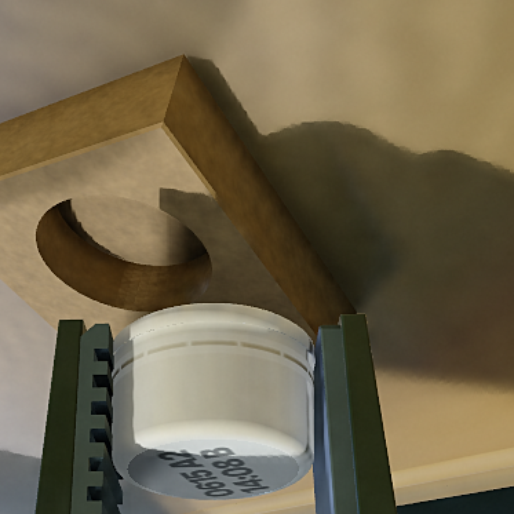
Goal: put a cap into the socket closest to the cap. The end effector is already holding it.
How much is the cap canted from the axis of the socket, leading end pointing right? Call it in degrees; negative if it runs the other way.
-12

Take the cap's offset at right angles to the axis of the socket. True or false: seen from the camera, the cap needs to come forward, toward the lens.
False

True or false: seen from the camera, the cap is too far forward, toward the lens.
True

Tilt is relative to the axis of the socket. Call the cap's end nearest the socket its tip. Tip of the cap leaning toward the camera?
Yes

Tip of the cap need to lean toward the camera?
No
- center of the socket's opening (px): [123, 258]
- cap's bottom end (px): [211, 352]
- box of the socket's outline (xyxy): [35, 195, 212, 311]
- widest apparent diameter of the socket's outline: 181 px
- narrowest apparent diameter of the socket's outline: 108 px
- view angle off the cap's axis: 62°
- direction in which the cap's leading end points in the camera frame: [0.01, -0.87, 0.49]
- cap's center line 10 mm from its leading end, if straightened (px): [199, 407]
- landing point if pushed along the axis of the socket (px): [236, 240]
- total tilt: 12°
